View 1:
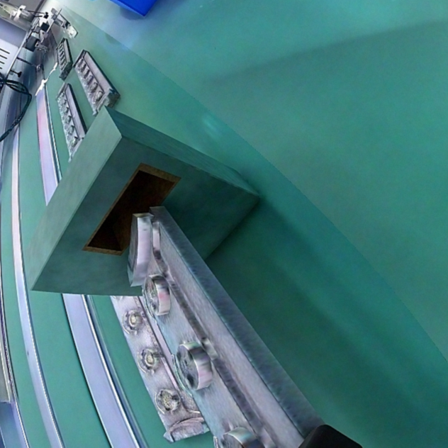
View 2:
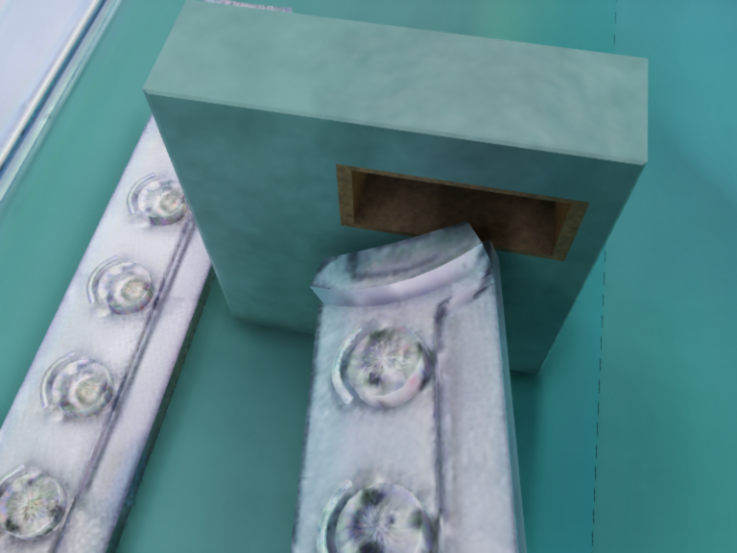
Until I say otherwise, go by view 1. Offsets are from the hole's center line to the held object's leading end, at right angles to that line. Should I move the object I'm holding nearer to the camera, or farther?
I should move it nearer.
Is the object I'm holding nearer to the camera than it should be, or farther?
It's farther than it should be.
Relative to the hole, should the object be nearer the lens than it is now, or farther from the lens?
Nearer
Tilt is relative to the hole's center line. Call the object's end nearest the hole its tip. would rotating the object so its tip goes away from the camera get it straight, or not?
no
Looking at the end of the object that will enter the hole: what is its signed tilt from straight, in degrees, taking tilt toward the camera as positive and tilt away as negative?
-13°
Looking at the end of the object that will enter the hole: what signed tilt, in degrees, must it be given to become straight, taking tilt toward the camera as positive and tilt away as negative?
13°
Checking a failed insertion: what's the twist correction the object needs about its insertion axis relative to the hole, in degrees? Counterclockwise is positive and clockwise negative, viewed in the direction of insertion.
-24°
